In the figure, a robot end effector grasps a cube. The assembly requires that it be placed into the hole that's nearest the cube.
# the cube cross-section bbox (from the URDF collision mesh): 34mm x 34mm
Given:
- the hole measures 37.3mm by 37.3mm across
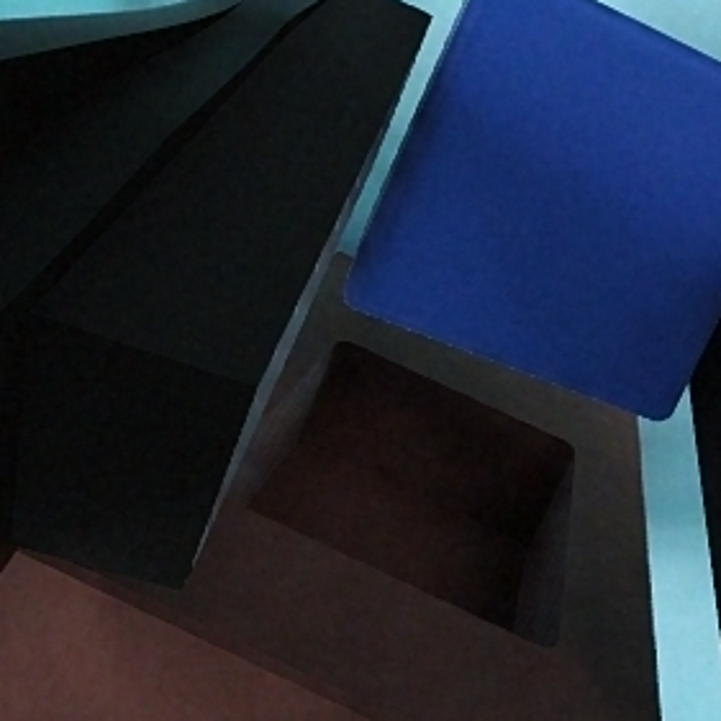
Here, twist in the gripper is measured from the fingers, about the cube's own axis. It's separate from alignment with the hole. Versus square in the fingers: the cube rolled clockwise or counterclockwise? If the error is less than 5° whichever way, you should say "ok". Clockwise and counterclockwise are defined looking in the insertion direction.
ok

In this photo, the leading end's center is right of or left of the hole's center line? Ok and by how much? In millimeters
Right, 0.1 mm

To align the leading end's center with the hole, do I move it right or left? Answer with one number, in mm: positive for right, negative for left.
-0.1

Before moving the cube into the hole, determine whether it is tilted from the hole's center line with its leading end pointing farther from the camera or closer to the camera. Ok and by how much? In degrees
Closer, 6°

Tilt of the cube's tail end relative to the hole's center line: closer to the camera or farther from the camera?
Farther

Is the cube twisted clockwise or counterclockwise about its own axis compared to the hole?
Counterclockwise

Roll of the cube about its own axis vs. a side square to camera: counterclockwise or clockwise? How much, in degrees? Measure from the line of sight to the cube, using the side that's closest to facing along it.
Counterclockwise, 13°

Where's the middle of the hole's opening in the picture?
(426, 461)

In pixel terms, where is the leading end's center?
(494, 311)

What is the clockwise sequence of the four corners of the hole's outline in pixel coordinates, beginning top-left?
(341, 337), (576, 445), (557, 654), (199, 486)

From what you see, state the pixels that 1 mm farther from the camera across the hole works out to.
5.0

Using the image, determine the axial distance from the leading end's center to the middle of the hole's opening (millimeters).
20.7 mm

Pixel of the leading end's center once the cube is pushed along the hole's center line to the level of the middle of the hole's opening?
(426, 462)
